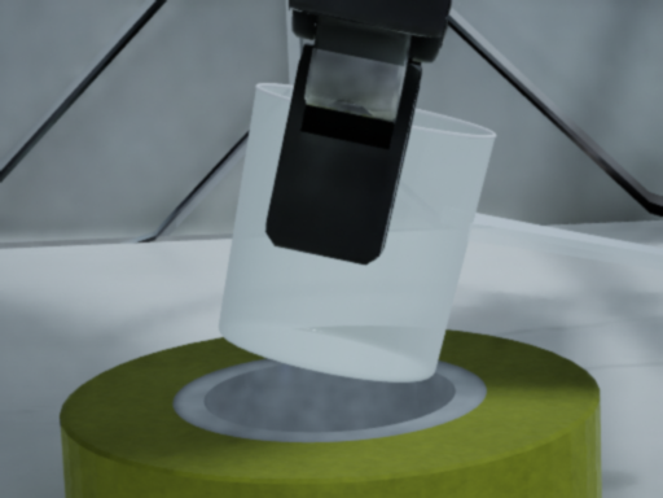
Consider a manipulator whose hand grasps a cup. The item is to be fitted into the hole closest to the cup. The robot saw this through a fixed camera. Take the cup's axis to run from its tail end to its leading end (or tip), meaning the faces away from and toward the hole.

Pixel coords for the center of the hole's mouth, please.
(329, 394)
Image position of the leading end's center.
(325, 353)
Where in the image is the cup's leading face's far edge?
(322, 333)
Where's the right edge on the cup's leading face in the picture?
(434, 375)
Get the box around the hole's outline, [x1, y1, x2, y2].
[203, 359, 454, 432]
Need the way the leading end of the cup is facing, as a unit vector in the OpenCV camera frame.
[-0.20, 0.97, 0.13]
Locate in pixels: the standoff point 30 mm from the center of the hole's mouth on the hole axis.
(323, 244)
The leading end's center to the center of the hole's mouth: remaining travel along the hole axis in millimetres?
8 mm
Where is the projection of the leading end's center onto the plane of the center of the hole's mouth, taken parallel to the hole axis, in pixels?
(327, 392)
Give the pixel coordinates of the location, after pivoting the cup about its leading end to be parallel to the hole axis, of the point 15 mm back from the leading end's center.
(322, 278)
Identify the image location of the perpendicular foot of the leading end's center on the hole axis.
(327, 355)
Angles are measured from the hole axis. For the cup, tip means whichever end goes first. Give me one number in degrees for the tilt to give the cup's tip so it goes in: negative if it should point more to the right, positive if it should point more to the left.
-14°
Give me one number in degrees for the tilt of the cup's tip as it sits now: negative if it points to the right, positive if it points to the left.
+14°
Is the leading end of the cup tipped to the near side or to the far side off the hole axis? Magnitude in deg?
near side, 5°
